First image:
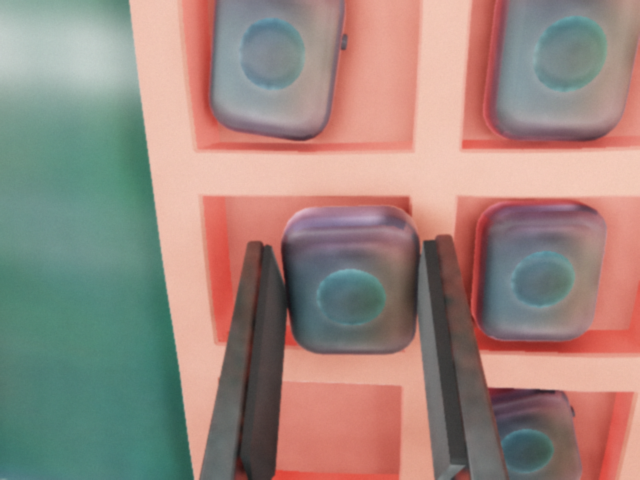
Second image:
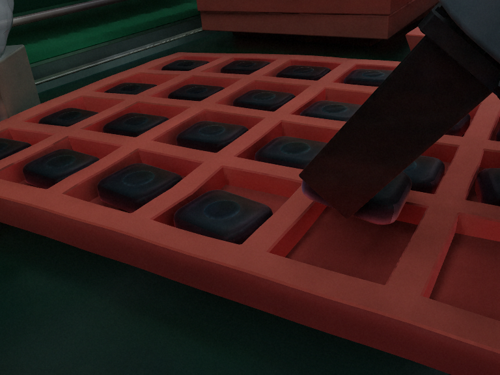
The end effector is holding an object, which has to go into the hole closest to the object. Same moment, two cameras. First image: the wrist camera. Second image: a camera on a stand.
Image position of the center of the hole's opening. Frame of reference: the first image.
(306, 276)
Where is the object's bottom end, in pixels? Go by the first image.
(351, 274)
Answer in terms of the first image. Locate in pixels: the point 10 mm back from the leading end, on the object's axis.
(351, 293)
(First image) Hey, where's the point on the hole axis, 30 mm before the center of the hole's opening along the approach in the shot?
(294, 317)
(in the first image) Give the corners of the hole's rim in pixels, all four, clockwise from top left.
(201, 195), (413, 196), (405, 351), (215, 344)
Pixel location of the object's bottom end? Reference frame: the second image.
(354, 193)
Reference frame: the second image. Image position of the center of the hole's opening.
(352, 228)
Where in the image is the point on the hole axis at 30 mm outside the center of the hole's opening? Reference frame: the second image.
(353, 173)
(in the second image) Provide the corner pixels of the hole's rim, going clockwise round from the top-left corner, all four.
(327, 186), (428, 206), (386, 285), (268, 252)
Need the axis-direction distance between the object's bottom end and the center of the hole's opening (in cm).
1.0
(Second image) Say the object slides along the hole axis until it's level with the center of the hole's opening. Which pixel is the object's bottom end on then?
(353, 211)
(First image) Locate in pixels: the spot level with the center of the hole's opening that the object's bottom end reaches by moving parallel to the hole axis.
(352, 263)
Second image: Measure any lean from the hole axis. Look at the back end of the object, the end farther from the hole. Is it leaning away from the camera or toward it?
Toward it
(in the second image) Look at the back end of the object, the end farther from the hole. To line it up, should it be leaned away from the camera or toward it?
Away
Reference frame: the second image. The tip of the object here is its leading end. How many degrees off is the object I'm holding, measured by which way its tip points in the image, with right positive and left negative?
-11°
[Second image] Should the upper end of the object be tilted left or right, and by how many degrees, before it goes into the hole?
Left, 11 degrees
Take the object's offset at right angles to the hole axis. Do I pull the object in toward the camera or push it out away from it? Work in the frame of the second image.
Pull it in toward the camera, 16 mm.
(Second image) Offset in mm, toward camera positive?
-16 mm
